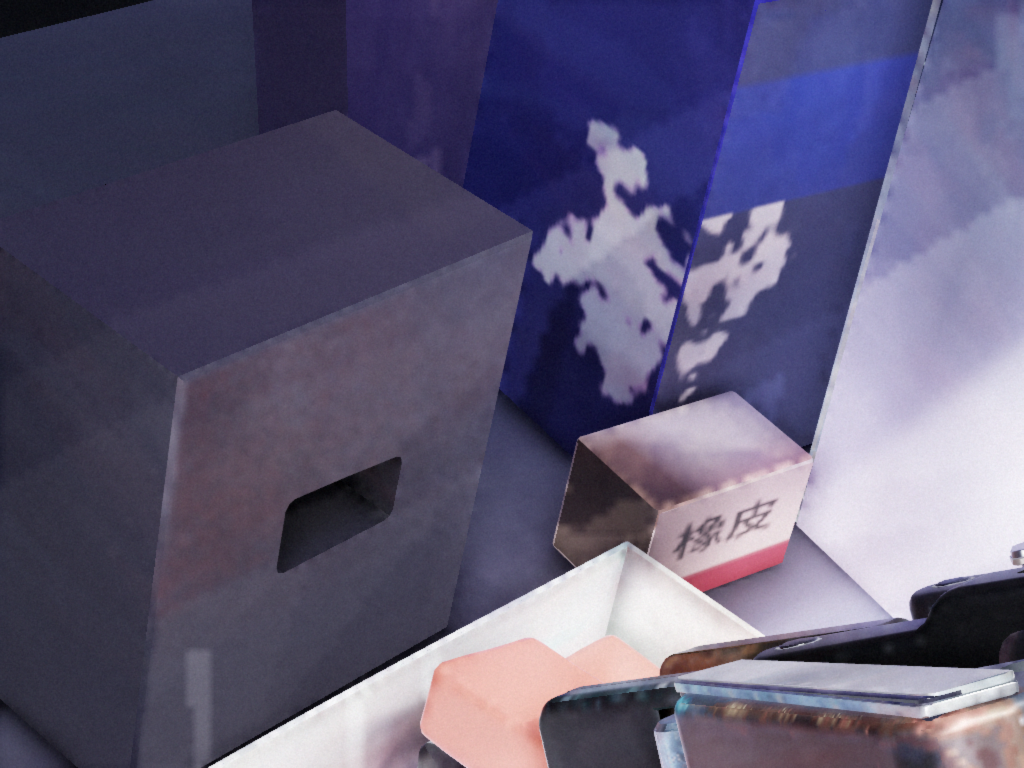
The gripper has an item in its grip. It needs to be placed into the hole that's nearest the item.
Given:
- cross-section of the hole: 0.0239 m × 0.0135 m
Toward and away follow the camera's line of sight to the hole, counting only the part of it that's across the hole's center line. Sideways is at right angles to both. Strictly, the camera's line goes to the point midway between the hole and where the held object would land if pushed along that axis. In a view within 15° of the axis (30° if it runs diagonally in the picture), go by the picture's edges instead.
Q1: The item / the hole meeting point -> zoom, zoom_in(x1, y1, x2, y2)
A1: zoom_in(130, 310, 560, 740)
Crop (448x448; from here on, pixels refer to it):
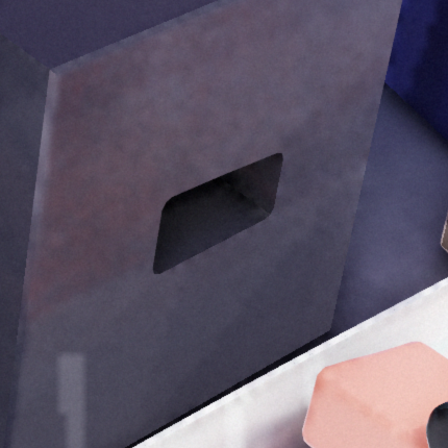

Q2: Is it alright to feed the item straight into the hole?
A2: Not yet. Tilt the item's back end 3° down in the image and 4° farther from the camera, pivoting on its leading end. Roll it 11° counterclockwise, as seen from its back end. Shift the item 8 mm up in the image and 4 mm closer to the camera. Then guide it straight in.
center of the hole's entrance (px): [219, 209]
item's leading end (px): [358, 383]
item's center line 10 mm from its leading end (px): [413, 420]
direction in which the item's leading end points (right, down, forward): [-0.74, -0.42, 0.53]
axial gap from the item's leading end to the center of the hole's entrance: 31 mm
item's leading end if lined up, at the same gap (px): [381, 328]
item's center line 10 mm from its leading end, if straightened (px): [413, 424]
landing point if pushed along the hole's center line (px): [199, 262]
